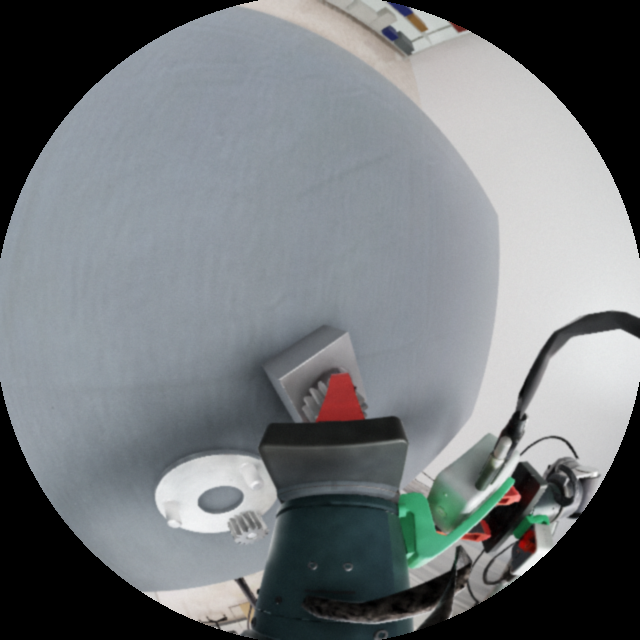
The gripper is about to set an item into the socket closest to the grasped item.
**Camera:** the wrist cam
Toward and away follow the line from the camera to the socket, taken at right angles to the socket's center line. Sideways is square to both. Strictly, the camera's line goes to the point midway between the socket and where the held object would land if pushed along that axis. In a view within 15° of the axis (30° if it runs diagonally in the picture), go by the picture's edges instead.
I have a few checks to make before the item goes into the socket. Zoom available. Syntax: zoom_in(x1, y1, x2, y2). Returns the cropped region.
zoom_in(270, 320, 390, 440)
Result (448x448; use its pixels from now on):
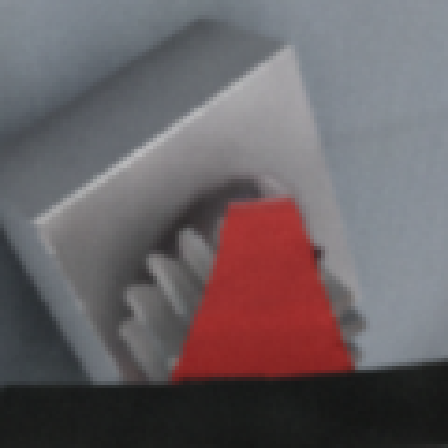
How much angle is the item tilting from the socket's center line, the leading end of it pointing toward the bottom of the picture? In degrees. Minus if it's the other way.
-11.3
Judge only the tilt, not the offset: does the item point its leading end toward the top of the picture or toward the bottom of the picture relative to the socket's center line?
up
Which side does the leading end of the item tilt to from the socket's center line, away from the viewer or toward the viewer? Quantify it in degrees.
9.2° away
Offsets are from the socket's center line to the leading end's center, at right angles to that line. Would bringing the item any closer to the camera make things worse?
Yes
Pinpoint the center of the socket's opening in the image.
(228, 274)
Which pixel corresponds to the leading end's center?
(217, 303)
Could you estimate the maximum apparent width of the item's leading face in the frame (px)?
201
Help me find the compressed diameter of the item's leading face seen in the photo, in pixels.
150
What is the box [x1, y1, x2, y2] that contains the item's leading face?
[121, 214, 305, 382]
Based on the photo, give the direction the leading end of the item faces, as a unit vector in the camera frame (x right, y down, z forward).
[-0.36, -0.22, 0.91]
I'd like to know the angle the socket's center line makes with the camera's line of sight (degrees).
47.7
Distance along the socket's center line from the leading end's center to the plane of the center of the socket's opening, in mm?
9.8 mm
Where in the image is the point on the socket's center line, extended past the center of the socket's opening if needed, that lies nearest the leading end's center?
(256, 292)
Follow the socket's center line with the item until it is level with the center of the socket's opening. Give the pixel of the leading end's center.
(189, 284)
